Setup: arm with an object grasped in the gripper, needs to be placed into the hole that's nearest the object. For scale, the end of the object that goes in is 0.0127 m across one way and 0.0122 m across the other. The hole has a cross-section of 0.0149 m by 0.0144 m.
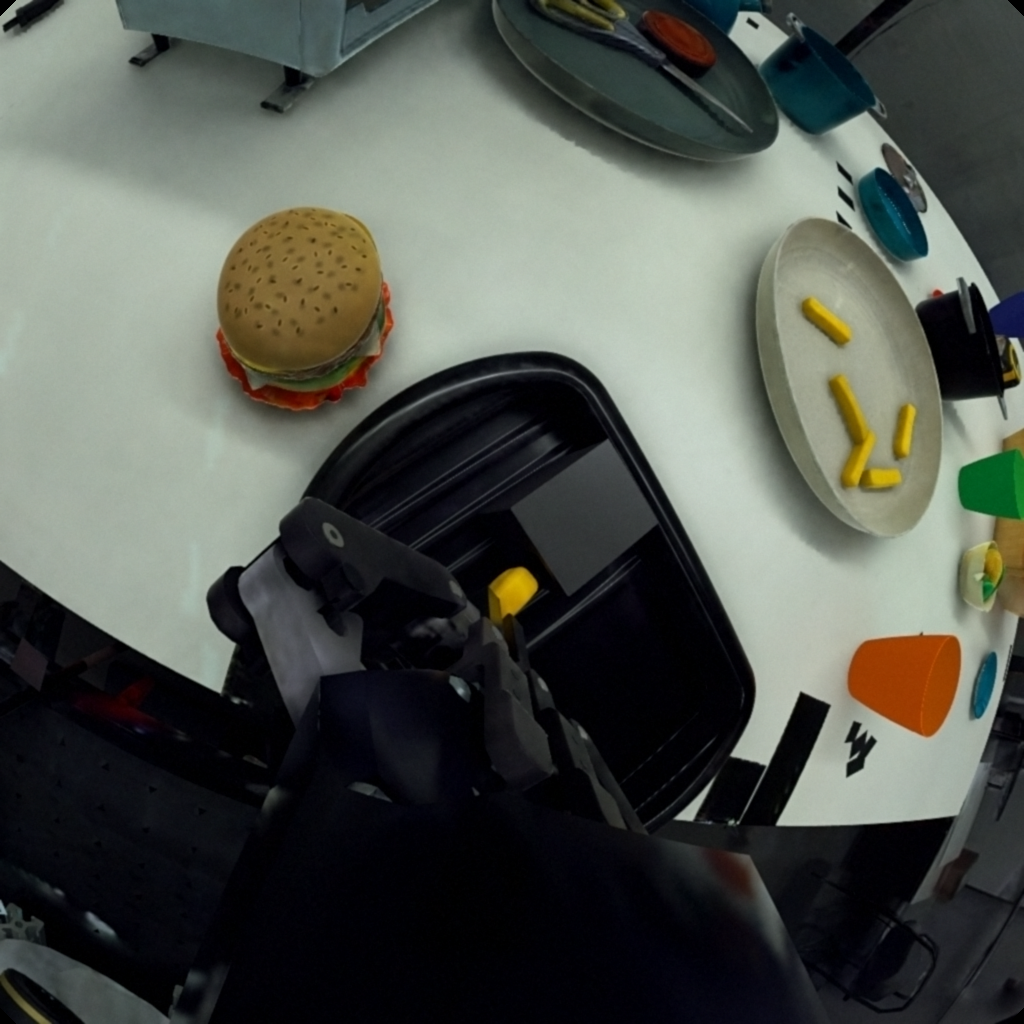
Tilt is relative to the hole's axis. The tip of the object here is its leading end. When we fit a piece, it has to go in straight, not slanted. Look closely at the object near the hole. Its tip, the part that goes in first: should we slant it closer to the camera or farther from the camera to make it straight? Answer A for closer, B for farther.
A
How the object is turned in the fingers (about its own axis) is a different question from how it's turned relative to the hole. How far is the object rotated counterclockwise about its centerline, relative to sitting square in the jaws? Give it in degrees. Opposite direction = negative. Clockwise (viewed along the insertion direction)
+2
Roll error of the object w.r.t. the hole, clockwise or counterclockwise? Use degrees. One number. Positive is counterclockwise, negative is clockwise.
0
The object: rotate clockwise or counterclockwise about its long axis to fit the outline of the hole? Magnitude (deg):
0°
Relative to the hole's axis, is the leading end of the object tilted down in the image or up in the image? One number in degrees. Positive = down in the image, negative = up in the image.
-9
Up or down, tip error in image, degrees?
Up 9°
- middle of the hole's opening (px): (538, 567)
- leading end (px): (527, 575)
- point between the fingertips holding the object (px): (482, 622)
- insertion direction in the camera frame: [0.79, -0.56, 0.27]
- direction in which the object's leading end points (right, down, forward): [0.65, -0.61, 0.45]
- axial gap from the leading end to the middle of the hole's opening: 5.4 mm
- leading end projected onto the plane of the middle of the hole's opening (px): (538, 566)
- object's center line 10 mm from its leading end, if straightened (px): (506, 590)
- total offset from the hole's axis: 0.3 mm
